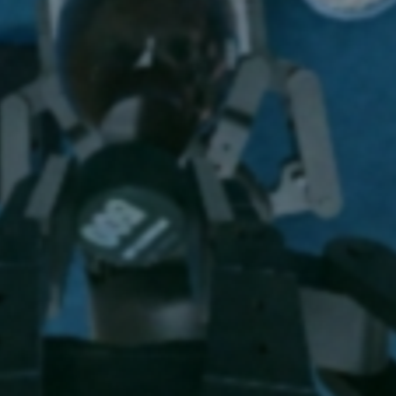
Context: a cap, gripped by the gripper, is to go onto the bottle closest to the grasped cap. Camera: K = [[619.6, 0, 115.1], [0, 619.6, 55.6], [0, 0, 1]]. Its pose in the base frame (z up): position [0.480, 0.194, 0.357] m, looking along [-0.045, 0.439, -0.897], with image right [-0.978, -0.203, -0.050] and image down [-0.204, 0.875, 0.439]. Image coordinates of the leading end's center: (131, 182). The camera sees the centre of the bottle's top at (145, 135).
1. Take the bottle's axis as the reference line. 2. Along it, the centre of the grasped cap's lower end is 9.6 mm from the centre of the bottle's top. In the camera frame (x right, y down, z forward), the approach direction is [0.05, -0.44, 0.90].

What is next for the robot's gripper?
Swing the cap's rear end 7 degrees nearer to the camera, pivoting on its leading end. Move the cap 3 mm to the right and 8 mm nearer to the camera. Then guide it straight on.

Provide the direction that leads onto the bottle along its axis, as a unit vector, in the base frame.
[0.00, 0.00, -1.00]

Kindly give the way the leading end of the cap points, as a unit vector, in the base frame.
[0.04, -0.12, -0.99]

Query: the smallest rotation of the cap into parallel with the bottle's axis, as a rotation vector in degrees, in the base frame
[7, 2, 0]

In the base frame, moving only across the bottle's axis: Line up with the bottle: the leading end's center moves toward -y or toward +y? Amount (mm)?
-y, 9 mm
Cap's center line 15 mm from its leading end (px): (130, 227)
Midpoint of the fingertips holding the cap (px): (130, 204)
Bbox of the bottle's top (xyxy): [100, 96, 190, 172]
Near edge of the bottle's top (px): (146, 95)
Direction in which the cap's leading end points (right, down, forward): [0.04, -0.55, 0.83]
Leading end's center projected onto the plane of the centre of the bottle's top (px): (132, 160)
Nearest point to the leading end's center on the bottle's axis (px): (145, 156)
